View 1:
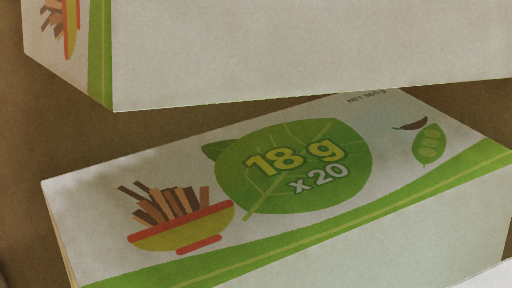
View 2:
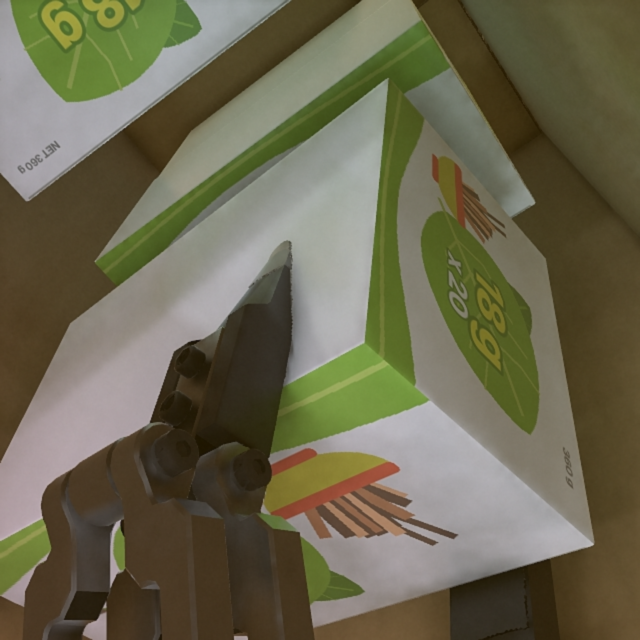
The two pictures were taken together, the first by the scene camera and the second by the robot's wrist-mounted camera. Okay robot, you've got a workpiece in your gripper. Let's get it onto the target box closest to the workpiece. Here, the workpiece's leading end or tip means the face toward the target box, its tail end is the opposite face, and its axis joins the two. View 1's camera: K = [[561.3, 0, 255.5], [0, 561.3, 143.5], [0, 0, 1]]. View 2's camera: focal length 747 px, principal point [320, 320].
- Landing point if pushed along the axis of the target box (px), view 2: [295, 250]
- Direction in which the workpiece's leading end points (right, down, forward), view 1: [-0.06, 0.95, 0.29]
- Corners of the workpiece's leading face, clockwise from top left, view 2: [70, 321], [389, 74], [546, 256], [224, 429]
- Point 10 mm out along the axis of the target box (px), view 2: [305, 246]
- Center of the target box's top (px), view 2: [307, 234]
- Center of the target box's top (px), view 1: [282, 167]
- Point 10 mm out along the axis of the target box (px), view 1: [281, 140]
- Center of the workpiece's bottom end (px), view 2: [287, 291]
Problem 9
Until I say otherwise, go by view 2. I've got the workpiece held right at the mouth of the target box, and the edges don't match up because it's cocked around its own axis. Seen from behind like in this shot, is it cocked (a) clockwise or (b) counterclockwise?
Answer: b
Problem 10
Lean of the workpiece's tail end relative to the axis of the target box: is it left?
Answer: Yes
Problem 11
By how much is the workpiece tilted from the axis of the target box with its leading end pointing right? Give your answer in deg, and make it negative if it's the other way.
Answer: 2
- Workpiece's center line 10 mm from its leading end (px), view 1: [299, 34]
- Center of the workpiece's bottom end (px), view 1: [296, 67]
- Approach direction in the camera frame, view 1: [0.05, 0.85, 0.52]
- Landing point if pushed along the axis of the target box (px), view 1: [297, 157]
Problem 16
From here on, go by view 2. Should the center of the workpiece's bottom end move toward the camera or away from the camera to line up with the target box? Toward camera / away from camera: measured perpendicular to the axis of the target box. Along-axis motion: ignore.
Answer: Toward
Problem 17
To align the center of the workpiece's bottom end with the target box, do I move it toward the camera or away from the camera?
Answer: Toward
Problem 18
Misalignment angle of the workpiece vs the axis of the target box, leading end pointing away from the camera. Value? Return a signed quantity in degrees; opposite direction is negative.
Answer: -15
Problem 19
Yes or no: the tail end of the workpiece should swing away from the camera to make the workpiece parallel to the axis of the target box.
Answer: No
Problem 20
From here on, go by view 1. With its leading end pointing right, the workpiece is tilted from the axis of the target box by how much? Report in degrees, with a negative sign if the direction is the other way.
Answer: -5
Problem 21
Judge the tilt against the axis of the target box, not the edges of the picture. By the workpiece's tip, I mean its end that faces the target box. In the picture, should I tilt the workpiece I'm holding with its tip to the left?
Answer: No
